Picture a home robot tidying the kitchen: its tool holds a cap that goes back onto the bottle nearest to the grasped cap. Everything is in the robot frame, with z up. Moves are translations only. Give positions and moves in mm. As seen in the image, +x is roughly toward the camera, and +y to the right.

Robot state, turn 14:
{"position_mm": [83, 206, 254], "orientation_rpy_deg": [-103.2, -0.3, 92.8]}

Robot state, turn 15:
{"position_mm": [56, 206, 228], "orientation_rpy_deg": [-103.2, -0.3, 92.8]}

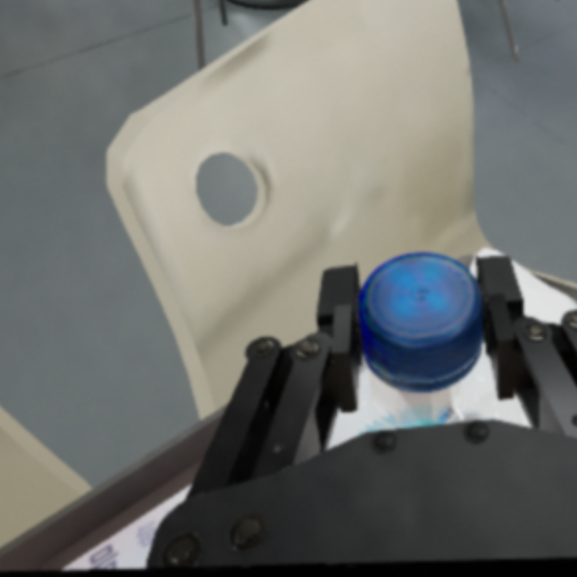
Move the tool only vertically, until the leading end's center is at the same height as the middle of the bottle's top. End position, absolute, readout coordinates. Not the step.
[56, 206, 219]
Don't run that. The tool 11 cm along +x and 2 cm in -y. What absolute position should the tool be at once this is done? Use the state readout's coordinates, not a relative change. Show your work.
Now at [56, 206, 228]
Move by [110, -20, 0]
x: 56 + 110 = 166
y: 206 - 20 = 186
z: 228 + 0 = 228
Final answer: [166, 186, 228]
